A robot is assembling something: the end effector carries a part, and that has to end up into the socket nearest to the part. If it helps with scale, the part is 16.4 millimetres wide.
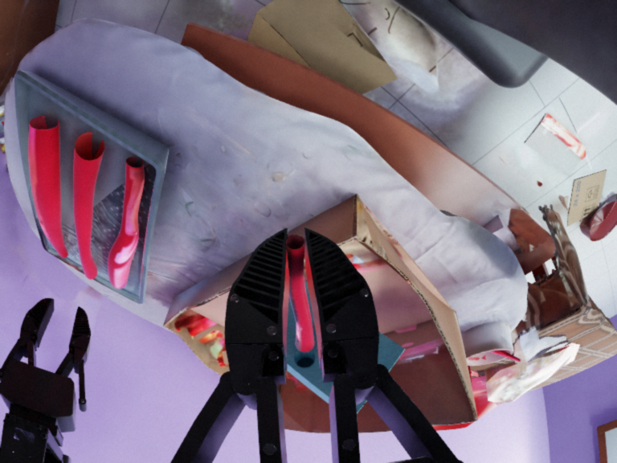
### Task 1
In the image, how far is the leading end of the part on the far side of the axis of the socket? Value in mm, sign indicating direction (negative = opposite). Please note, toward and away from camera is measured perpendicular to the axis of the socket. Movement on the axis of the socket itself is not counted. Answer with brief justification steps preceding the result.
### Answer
Leading end at (304, 343), socket at (304, 357)
Gap along the axis ≈ 10.7 mm
Pushed straight in, it lands at (305, 347)
Its miss has a component of 9.9 px to the far side
Scale that way ≈ 1.06 px/mm
Offset = 9.9 / 1.06 = 9.3 mm
So: 9.3
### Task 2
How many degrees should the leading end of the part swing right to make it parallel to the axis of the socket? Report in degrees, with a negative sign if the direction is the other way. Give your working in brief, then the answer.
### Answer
Leading end at (304, 343)
50 mm back along its center line: (301, 318)
If it were straight, that would be at (301, 318)
The difference has a component of 0.5 px right
At about 1.42 px/mm, that's 0.5 / 1.42 = 0.4 mm
Its back end leans asin(0.4 / 50) = 0° that way
So: 0
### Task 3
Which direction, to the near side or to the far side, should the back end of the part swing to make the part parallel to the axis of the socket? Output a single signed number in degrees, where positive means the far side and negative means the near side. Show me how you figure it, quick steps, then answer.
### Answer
If it were straight, the part would be seen about 21° from end-on
It's seen about 21° from end-on
Its back end leans 21 - 21 = 0°
So: 0
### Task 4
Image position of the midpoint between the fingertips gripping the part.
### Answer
(296, 247)
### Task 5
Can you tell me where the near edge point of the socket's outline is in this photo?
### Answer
(306, 367)
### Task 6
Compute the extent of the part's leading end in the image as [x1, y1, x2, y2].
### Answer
[295, 334, 314, 352]
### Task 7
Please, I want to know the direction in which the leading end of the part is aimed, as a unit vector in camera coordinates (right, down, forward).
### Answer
[0.03, 0.67, 0.74]
